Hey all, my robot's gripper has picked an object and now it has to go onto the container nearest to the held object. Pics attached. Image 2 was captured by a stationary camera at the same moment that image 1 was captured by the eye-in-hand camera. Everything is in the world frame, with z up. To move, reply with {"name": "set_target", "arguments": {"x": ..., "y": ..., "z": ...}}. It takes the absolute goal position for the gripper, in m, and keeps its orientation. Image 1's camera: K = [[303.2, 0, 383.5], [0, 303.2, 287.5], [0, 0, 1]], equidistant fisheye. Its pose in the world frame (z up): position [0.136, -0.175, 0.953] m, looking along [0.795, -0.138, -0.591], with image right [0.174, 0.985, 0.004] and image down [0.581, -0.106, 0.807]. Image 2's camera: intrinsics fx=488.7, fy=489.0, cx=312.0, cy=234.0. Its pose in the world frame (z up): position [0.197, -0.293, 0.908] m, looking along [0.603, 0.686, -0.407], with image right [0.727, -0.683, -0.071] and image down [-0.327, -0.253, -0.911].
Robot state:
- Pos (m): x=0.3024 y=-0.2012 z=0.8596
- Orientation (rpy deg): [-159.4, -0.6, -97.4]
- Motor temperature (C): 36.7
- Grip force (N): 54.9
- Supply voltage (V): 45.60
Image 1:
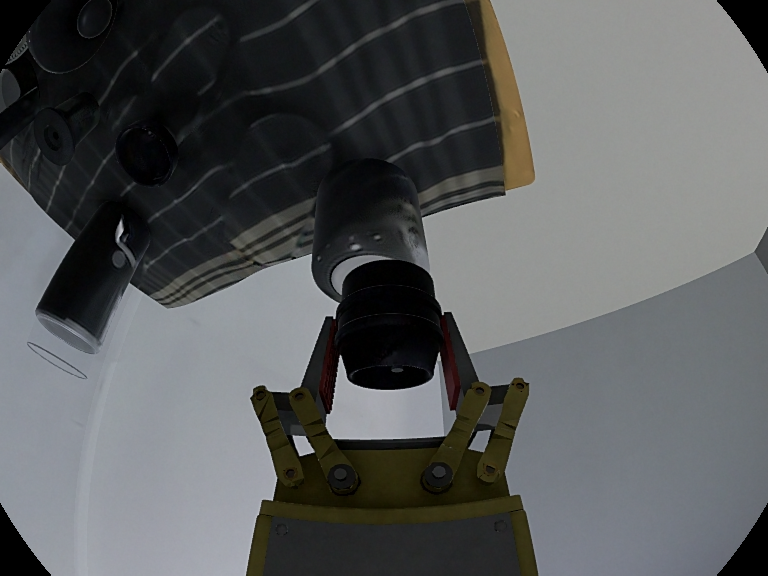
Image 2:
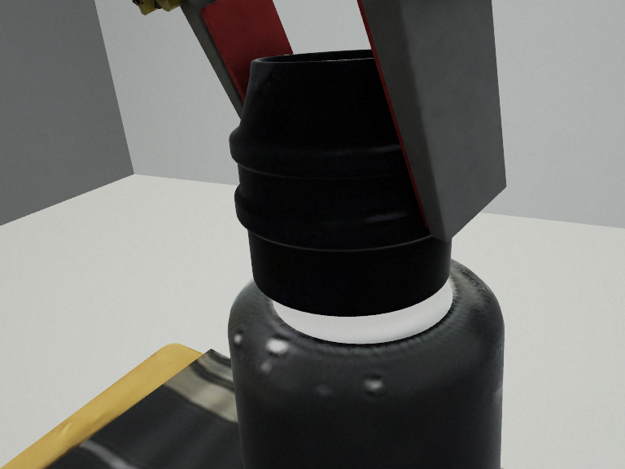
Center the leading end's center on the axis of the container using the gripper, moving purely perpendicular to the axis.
{"name": "set_target", "arguments": {"x": 0.2955, "y": -0.2114, "z": 0.8596}}
